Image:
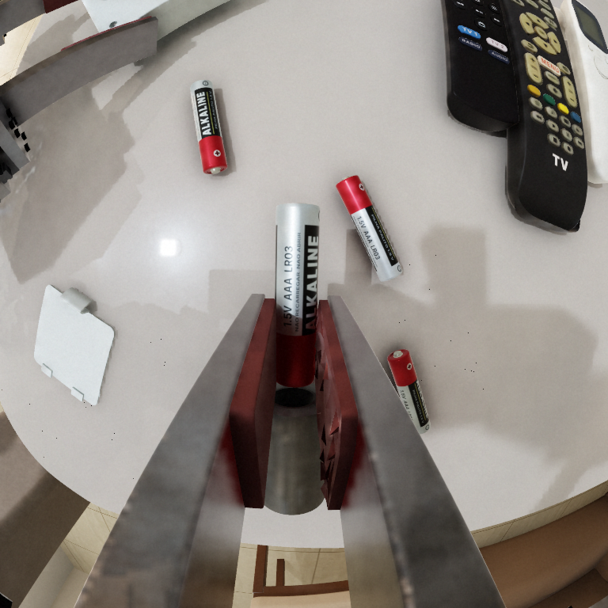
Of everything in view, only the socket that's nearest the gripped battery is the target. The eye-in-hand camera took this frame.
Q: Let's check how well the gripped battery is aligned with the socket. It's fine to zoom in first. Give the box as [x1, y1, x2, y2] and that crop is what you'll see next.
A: [210, 200, 420, 410]
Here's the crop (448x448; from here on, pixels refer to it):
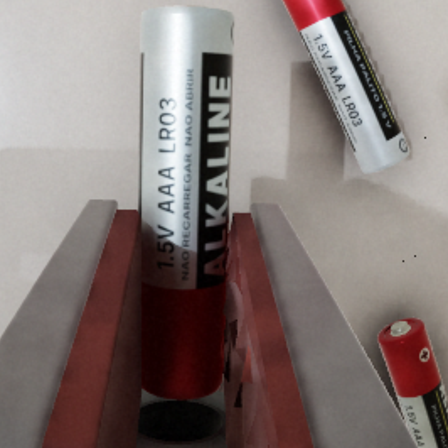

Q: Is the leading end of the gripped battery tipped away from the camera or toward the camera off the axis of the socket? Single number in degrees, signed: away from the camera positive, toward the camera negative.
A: 2

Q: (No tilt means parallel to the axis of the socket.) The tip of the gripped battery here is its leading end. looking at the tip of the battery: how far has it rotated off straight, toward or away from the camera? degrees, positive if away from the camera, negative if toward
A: +2°
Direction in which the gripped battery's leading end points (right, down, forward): [-0.02, 0.98, 0.20]
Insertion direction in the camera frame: [-0.03, 0.99, 0.17]
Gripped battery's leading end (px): (180, 390)
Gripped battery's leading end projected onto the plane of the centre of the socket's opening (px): (179, 411)

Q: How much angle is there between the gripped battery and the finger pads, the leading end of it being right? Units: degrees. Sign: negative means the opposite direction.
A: 0

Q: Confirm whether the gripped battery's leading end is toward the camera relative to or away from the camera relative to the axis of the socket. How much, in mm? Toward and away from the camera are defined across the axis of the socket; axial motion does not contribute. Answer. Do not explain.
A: 2.2 mm away

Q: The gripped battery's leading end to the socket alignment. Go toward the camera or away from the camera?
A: Toward
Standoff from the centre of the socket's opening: 2.9 mm
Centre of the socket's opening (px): (177, 419)
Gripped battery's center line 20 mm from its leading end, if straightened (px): (183, 228)
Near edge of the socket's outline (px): (176, 441)
